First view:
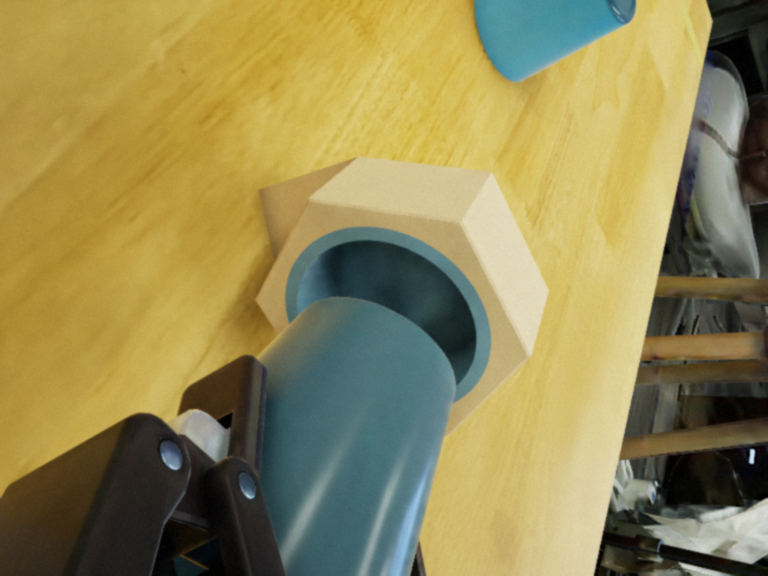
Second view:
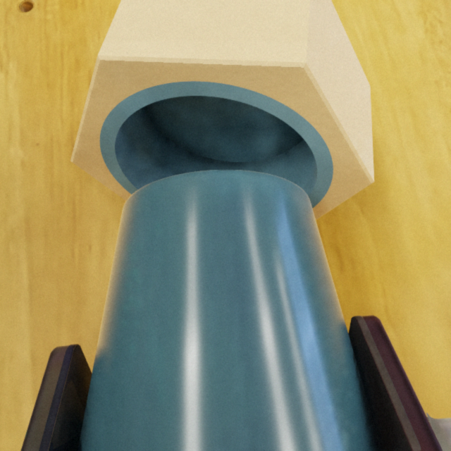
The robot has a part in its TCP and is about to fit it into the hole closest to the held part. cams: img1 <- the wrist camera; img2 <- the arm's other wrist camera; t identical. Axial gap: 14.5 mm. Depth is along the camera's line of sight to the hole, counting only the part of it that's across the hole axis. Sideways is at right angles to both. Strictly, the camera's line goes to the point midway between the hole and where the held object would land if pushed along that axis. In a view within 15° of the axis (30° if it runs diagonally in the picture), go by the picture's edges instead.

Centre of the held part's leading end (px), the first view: (376, 357)
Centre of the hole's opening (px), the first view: (382, 326)
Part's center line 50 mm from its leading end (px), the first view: (298, 493)
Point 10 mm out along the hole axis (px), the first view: (372, 343)
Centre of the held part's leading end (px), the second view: (216, 207)
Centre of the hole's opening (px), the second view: (214, 172)
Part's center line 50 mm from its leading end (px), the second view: (225, 385)
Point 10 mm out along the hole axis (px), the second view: (210, 198)
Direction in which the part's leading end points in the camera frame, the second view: [-0.05, -0.95, 0.32]
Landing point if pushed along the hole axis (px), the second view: (223, 169)
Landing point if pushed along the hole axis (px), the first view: (391, 332)
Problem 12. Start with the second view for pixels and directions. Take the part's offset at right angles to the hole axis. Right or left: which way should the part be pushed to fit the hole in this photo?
It should be pushed to the left.
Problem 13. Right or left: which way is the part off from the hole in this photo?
It's off to the right.
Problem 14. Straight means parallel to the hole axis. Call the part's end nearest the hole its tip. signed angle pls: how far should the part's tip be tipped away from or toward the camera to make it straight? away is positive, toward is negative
+9°
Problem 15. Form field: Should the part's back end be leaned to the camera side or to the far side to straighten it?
The back end should be leaned 9° to the camera side.
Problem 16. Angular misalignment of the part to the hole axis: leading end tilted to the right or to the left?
Left
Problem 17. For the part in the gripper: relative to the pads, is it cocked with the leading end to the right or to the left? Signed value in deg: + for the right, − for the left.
2
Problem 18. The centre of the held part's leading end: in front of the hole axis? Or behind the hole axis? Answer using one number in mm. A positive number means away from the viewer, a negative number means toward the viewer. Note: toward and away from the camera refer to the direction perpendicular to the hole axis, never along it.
-2.5
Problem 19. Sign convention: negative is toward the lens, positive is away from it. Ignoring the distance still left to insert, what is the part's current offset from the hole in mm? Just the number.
-2.5
